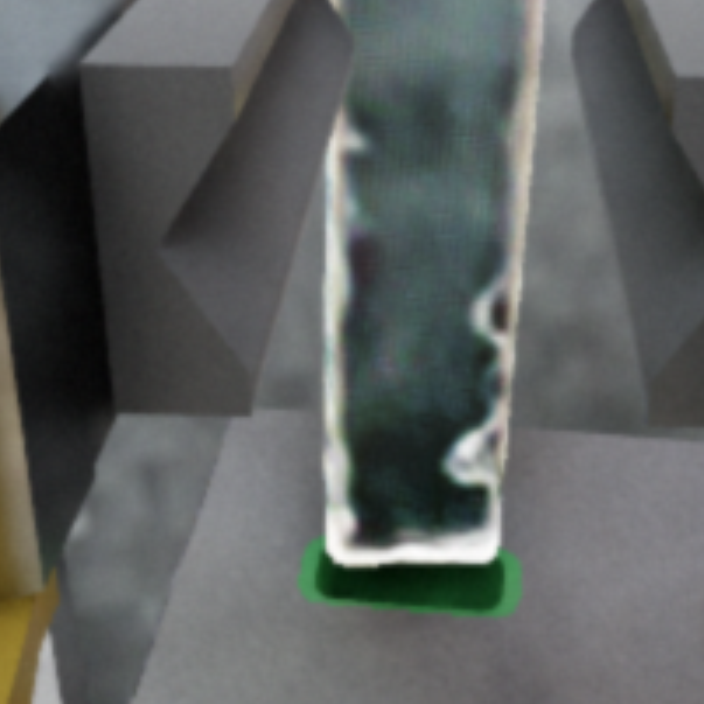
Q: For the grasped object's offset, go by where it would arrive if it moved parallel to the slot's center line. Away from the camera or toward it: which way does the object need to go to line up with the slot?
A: toward

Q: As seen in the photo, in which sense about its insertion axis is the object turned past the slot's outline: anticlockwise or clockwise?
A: anticlockwise

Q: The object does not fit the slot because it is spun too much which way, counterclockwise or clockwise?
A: counterclockwise
